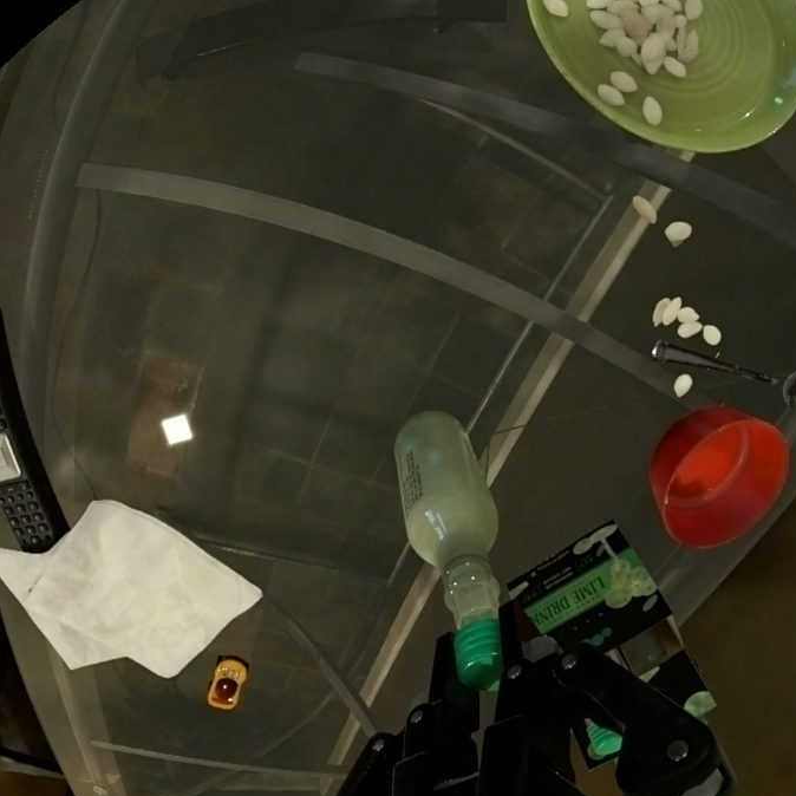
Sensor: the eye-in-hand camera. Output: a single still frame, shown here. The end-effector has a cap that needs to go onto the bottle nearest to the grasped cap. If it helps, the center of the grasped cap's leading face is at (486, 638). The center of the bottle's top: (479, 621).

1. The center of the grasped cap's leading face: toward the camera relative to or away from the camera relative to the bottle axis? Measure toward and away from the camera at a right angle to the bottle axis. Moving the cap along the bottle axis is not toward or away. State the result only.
toward
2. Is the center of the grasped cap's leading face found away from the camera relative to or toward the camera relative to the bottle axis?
toward
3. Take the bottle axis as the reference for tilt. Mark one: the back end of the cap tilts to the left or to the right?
left
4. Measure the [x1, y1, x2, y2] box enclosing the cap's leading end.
[453, 616, 518, 657]
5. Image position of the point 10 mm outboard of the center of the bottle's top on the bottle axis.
(485, 639)
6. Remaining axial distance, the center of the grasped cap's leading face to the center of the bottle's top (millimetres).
14.8 mm
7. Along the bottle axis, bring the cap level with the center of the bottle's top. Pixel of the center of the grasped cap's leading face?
(478, 610)
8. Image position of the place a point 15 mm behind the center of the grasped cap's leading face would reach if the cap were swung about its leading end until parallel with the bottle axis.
(495, 668)
